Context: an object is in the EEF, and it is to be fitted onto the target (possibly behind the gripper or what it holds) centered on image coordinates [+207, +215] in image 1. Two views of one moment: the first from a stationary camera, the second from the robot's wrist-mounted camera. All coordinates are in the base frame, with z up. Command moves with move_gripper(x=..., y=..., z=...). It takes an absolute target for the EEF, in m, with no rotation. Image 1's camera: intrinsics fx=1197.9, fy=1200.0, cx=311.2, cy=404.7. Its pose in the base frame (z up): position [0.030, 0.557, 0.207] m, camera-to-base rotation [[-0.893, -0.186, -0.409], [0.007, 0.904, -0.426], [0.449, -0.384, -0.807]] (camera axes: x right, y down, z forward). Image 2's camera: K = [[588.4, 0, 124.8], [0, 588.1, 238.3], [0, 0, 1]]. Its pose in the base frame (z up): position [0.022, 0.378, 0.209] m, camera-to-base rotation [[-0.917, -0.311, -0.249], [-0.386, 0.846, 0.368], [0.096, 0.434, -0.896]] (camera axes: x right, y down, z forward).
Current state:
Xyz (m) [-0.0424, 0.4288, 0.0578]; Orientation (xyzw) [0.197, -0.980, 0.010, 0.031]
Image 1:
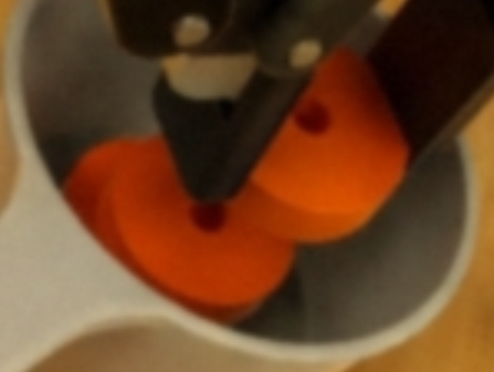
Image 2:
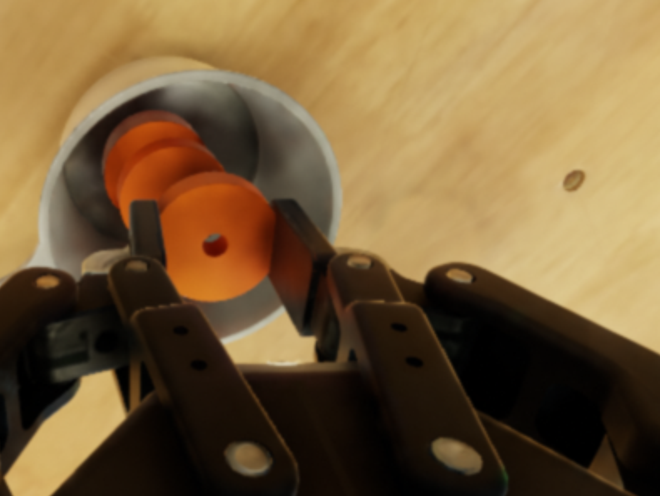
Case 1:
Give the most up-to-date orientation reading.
[0.197, -0.980, 0.010, 0.031]

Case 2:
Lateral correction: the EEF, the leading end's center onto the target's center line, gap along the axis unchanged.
move_gripper(x=-0.0364, y=0.4306, z=0.0578)
